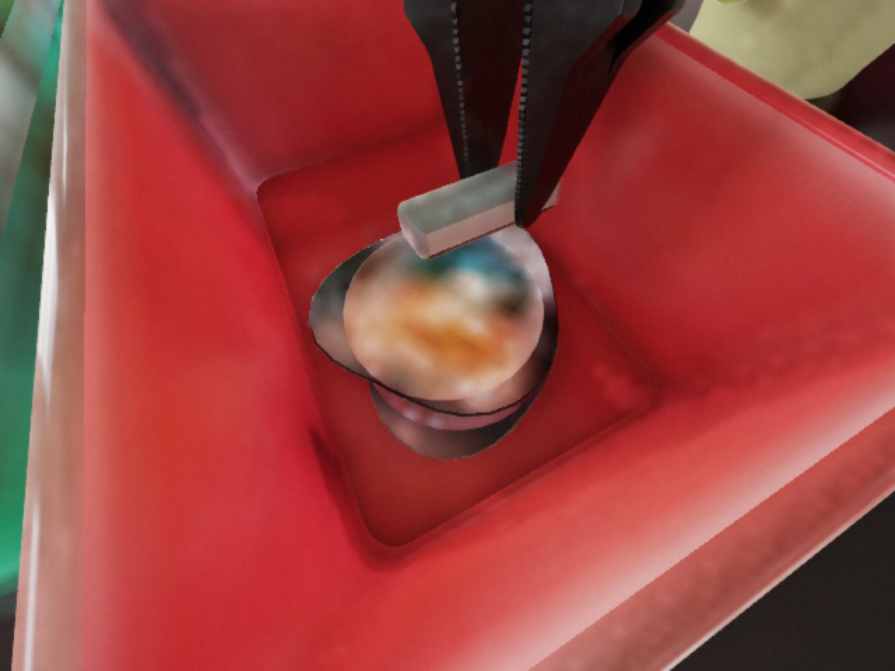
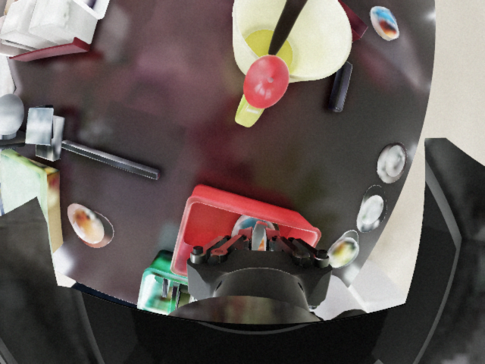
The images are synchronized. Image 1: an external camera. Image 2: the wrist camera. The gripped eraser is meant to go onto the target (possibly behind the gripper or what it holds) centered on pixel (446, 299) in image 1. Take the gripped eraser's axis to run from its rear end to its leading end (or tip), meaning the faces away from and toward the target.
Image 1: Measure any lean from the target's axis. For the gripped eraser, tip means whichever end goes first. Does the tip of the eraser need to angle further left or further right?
Further left

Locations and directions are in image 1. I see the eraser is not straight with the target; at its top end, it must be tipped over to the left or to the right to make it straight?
It must be tipped to the right.

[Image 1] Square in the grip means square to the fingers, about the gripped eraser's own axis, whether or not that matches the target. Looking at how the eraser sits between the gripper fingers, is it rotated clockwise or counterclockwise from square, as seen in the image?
Clockwise

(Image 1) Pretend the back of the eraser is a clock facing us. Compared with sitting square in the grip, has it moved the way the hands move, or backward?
It has moved the way the hands move, 18°.

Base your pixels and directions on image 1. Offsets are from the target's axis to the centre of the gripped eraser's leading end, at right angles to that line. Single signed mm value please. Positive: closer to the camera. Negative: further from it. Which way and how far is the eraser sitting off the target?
-12

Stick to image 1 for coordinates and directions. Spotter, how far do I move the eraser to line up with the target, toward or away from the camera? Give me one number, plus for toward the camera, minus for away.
+12 mm

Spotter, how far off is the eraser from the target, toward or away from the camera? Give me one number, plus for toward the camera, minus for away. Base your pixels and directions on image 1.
-12 mm

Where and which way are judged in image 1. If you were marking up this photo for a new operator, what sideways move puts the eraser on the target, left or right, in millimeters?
Left, 8 mm

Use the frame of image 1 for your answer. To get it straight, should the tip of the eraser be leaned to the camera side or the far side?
Lean it 12° to the far side.

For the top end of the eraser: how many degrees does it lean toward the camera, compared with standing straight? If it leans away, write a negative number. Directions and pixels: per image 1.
-12°

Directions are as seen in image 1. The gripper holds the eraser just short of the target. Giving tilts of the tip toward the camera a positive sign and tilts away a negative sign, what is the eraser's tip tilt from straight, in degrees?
+12°
